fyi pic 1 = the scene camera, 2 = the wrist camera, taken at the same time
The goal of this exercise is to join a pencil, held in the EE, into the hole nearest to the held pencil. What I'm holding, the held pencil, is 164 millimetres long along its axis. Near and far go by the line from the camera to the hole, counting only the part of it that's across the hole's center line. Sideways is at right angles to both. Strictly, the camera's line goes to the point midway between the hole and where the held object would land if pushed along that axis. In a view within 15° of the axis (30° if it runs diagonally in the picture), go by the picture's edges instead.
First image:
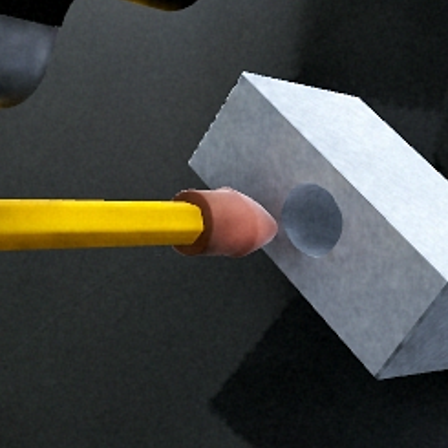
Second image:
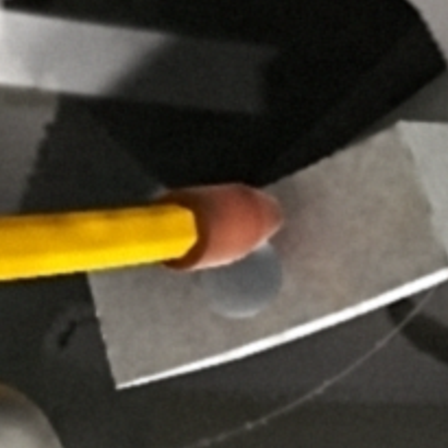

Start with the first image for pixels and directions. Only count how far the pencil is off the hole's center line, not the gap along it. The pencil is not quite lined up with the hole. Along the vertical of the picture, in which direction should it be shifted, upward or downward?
Upward

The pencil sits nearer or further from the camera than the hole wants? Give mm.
Further, 11 mm.

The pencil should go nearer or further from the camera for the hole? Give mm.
Nearer, 11 mm.

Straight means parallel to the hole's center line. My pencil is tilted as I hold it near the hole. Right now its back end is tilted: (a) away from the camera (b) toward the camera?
b

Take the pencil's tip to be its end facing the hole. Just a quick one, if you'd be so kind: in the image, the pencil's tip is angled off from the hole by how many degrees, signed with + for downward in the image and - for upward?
-2°

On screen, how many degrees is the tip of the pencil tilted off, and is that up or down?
2°, up
